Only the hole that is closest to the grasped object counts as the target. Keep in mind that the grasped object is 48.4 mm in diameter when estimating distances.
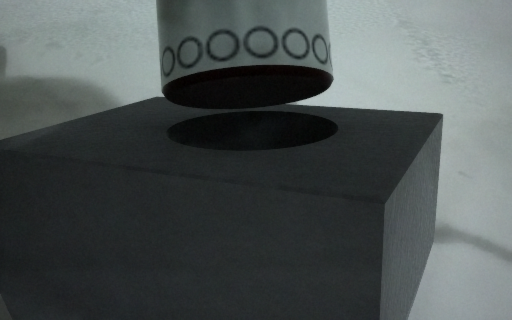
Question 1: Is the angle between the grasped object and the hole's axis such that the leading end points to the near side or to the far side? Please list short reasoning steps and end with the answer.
If it were straight, the grasped object would be seen about 81° from end-on
It's seen about 102° from end-on
Its tail end leans 102 - 81 = 21° to the far side, so its leading end points to the near side
Final answer: Near side

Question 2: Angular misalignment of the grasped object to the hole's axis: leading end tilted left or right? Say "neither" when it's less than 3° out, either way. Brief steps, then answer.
Leading end at (248, 94)
20 mm back along its center line: (243, 26)
If it were straight, that would be at (246, 21)
The difference has a component of 3.0 px left
At about 3.57 px/mm, that's 3.0 / 3.57 = 0.8 mm
Its tail end leans asin(0.8 / 20) = 2° that way, so its leading end points right
Final answer: neither

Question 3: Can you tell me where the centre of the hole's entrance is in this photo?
(252, 127)

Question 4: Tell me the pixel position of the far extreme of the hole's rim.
(251, 111)

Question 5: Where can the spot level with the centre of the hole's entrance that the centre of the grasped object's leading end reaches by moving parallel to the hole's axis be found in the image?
(249, 129)
